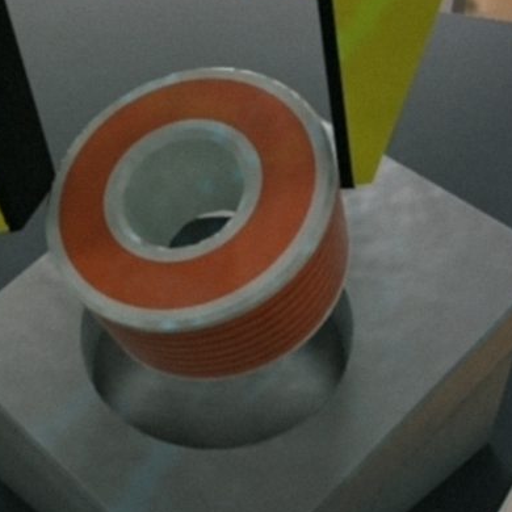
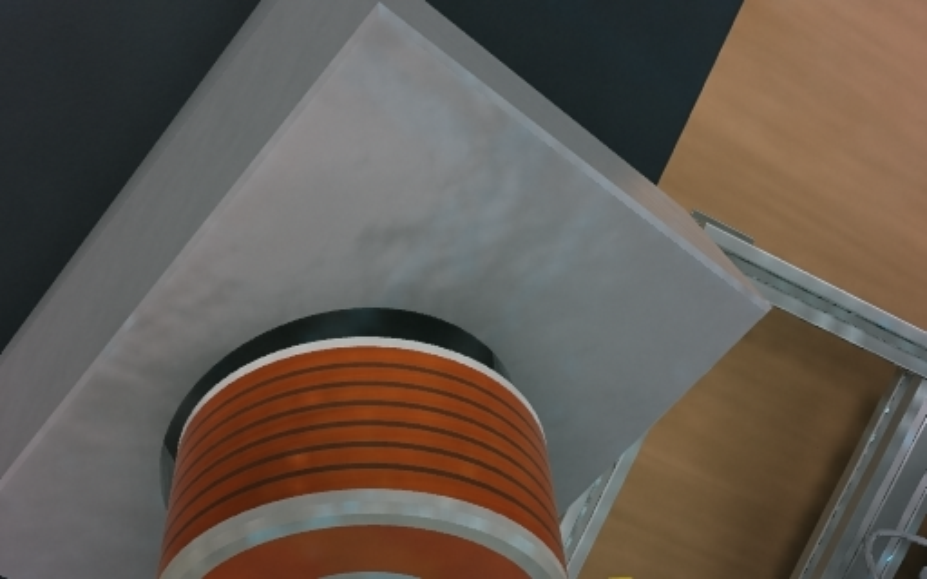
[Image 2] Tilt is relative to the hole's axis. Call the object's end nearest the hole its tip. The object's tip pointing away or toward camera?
toward
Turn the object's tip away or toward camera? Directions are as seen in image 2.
away
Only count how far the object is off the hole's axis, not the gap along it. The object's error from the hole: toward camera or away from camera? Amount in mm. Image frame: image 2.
Toward camera, 6.9 mm.
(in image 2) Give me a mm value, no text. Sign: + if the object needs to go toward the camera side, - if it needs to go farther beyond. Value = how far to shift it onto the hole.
-6.9
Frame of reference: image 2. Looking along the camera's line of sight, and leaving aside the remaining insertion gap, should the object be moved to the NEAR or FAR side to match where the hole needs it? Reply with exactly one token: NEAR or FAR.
FAR
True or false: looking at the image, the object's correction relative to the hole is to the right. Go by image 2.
False
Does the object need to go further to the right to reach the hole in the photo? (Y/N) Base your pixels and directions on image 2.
N
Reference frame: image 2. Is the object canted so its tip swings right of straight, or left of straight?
Right
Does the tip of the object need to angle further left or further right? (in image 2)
Further left
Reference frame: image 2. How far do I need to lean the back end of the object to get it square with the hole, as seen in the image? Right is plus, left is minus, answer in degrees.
12°
